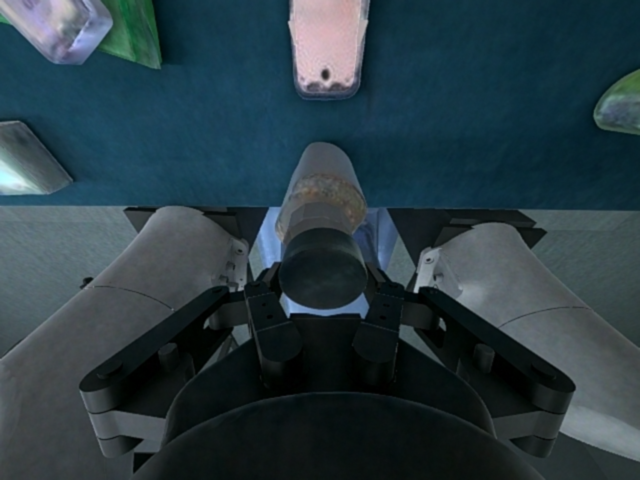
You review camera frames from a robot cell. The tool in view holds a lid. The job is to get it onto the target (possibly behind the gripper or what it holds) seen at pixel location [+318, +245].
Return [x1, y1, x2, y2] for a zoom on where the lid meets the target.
[270, 170, 410, 310]
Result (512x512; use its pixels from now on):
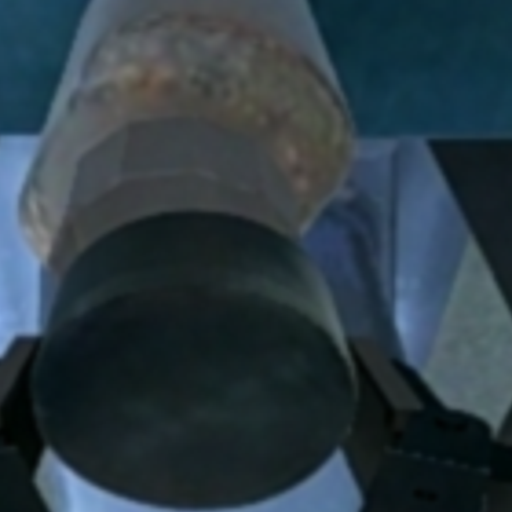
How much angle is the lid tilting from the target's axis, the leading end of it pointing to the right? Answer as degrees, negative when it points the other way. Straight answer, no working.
-0.4
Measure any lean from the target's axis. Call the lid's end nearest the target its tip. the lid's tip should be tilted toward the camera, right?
yes
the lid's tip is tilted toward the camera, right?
no
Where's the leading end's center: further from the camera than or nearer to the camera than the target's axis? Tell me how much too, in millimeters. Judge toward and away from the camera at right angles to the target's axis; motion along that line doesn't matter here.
10.0 mm further
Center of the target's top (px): (177, 275)
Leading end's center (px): (193, 330)
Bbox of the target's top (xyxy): [50, 167, 303, 362]
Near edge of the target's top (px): (177, 166)
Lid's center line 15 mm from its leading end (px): (193, 379)
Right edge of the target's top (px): (305, 277)
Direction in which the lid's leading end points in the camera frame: [0.01, -0.57, 0.82]
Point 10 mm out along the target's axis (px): (176, 307)
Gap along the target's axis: 6.4 mm
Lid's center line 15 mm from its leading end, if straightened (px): (193, 383)
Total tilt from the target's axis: 4.5°
